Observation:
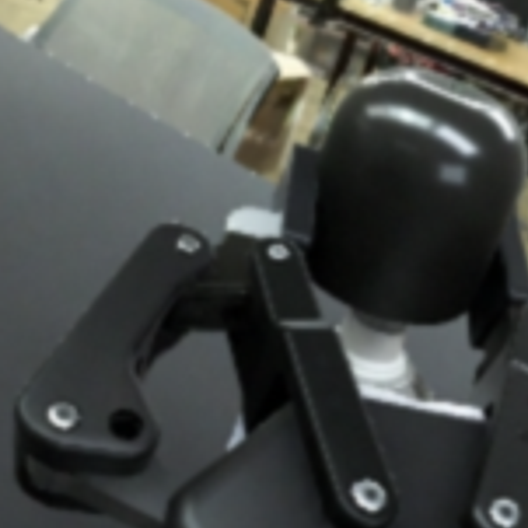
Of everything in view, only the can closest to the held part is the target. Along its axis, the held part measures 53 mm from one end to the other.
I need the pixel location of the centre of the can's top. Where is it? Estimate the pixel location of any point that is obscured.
(380, 316)

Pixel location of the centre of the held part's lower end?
(380, 265)

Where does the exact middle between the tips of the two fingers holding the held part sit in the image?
(394, 197)

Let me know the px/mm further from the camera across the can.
1.7

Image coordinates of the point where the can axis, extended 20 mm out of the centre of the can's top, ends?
(406, 254)

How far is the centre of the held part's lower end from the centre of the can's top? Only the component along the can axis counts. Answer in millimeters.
12 mm

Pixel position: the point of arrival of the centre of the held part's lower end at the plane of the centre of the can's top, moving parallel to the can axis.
(365, 301)

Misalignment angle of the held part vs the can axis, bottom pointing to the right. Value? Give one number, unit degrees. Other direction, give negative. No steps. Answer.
-1

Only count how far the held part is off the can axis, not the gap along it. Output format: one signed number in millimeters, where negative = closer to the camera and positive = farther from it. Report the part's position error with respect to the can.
5

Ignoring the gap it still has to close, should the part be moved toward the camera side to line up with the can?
Yes

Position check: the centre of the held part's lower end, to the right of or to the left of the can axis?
left

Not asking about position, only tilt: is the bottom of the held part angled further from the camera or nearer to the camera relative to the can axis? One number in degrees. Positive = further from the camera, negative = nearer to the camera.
3
